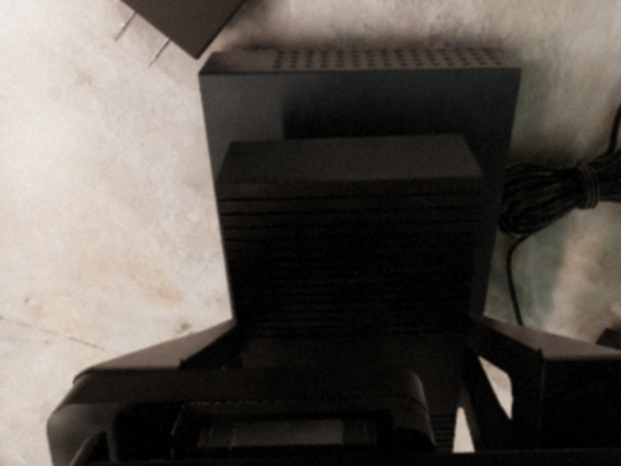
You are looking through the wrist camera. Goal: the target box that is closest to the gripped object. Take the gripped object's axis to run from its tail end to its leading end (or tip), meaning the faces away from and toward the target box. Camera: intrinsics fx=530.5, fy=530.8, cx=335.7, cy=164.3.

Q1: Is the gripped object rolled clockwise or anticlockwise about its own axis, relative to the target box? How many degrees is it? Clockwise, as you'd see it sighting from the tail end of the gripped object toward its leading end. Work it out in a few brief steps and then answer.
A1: Across its leading end, its midline runs from (256, 320) to (445, 315)
Matched to the target box, that would run from (255, 319) to (445, 316)
So it's rolled about 1° anticlockwise
Answer: anticlockwise, 1°
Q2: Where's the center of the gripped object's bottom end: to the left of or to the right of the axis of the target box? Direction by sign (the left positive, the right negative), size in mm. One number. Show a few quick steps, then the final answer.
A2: Leading end at (350, 318), target box at (358, 273)
Gap along the axis ≈ 17.7 mm
Pushed straight on, it lands at (349, 284)
Its miss has a component of 9.5 px to the left
Scale that way ≈ 2.63 px/mm
Offset = 9.5 / 2.63 = 3.6 mm
Answer: 3.6
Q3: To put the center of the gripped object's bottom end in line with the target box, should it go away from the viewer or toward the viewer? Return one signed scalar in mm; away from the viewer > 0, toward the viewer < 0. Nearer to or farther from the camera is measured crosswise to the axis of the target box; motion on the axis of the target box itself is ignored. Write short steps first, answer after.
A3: Leading end at (350, 318), target box at (358, 273)
Gap along the axis ≈ 17.7 mm
Pushed straight on, it lands at (349, 284)
Its miss has a component of 10.7 px away from the viewer
Scale that way ≈ 2.05 px/mm
Offset = 10.7 / 2.05 = 5.2 mm
Answer: -5.2
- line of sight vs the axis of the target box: 40°
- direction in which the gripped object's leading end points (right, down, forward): [-0.01, -0.46, 0.89]
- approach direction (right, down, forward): [-0.01, -0.47, 0.88]
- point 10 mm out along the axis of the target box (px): (359, 291)
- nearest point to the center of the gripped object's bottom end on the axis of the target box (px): (360, 306)
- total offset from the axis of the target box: 6.3 mm
